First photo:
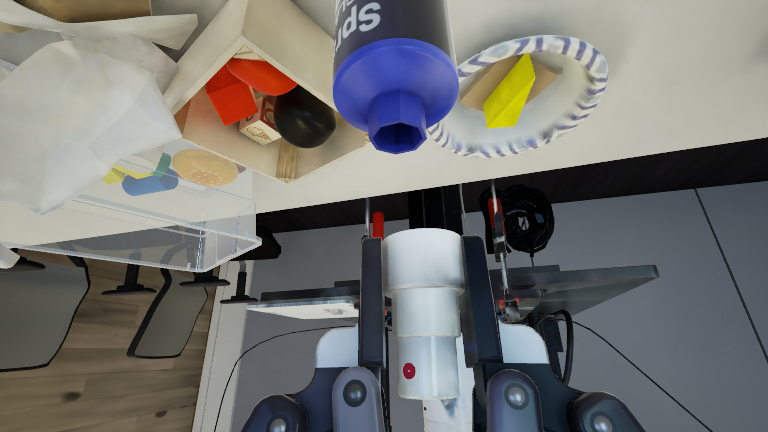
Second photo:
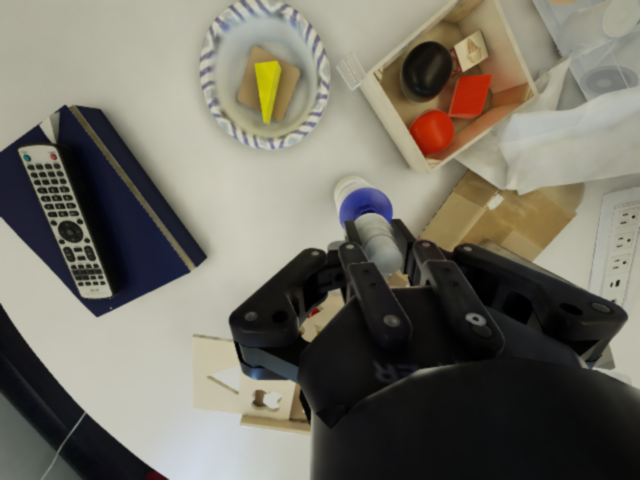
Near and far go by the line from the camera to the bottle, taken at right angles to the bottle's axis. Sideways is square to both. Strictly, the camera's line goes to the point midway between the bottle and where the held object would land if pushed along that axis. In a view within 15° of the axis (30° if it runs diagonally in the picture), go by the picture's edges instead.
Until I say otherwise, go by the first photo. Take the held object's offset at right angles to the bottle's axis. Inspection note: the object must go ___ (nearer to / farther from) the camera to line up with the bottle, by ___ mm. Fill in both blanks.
Nearer to, 3.5 mm
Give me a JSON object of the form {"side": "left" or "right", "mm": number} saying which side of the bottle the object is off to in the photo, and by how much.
{"side": "right", "mm": 6.4}
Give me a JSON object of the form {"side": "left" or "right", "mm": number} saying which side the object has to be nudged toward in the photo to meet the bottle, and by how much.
{"side": "left", "mm": 6.4}
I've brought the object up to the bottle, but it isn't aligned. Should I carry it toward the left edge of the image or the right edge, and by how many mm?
The left edge, 6.4 mm
